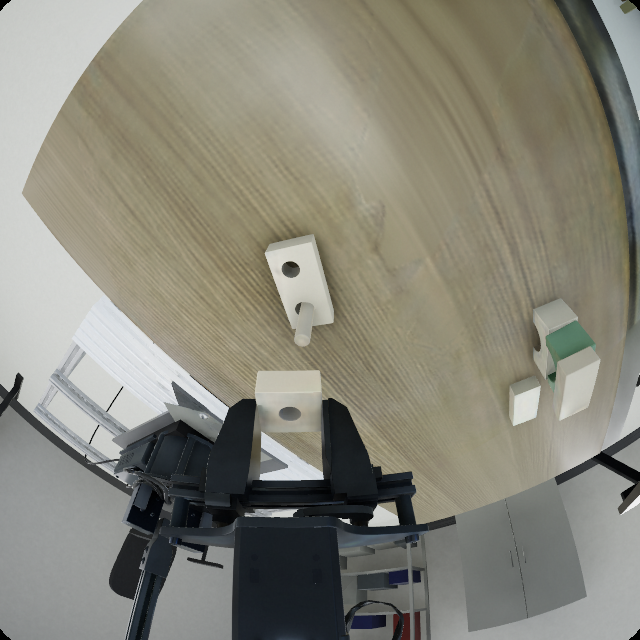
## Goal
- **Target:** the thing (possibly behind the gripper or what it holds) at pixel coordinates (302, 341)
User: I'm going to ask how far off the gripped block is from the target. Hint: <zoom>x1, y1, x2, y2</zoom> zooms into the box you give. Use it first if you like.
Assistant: <zoom>210, 310, 340, 440</zoom>
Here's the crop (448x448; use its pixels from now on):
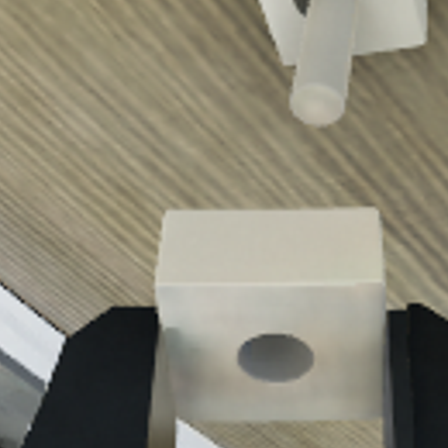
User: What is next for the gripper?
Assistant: Swing the gripped block's back end 6° left and 5° away from the camera, pivoting on its leading end. Shift the gripped block 1.9 mm right and 5.9 mm towards the camera. Then guide it straight on.
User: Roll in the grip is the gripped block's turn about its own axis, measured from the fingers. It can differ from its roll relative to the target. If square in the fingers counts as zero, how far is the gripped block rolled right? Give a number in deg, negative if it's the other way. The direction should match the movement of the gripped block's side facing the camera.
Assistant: 0
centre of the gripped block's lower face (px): [275, 281]
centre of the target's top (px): [317, 107]
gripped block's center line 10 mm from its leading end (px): [274, 331]
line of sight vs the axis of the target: 40°
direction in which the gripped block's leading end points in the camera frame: [-0.06, -0.53, 0.85]
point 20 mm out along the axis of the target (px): [303, 191]
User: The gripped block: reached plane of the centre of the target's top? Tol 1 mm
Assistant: no
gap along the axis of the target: 33.3 mm
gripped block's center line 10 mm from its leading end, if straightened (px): [266, 334]
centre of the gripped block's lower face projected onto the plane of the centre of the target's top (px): [301, 131]
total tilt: 8°
